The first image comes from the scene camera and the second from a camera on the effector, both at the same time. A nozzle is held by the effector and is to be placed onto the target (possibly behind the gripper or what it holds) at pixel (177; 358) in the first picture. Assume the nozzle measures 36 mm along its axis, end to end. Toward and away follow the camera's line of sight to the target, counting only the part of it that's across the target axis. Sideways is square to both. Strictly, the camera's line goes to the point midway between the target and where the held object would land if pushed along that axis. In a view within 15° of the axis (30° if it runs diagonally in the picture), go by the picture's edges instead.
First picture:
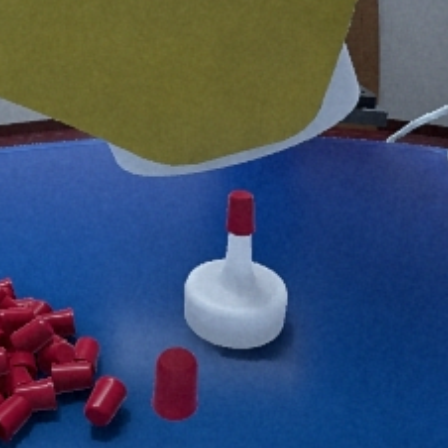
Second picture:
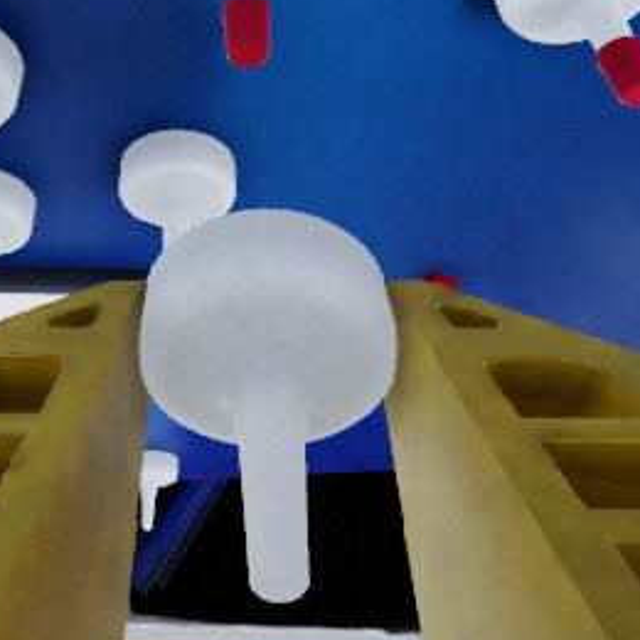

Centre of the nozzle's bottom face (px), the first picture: (234, 116)
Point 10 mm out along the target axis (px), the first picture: (178, 308)
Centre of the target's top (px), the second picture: (248, 56)
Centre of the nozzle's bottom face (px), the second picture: (264, 302)
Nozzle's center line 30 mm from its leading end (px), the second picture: (276, 524)
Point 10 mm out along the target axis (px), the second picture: (251, 102)
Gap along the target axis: 39 mm
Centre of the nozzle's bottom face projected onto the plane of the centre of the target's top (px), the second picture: (251, 89)
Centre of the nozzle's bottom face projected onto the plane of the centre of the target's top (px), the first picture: (224, 361)

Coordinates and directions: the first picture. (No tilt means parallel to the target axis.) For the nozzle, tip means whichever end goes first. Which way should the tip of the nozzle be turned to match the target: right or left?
Left

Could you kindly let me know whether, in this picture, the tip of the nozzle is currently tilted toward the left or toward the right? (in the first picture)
The tip is tilted toward the right.

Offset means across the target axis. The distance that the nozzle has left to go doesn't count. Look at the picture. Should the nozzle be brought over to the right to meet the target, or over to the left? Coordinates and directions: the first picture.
left

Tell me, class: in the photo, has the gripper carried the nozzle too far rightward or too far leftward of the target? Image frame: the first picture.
It has carried it too far rightward.
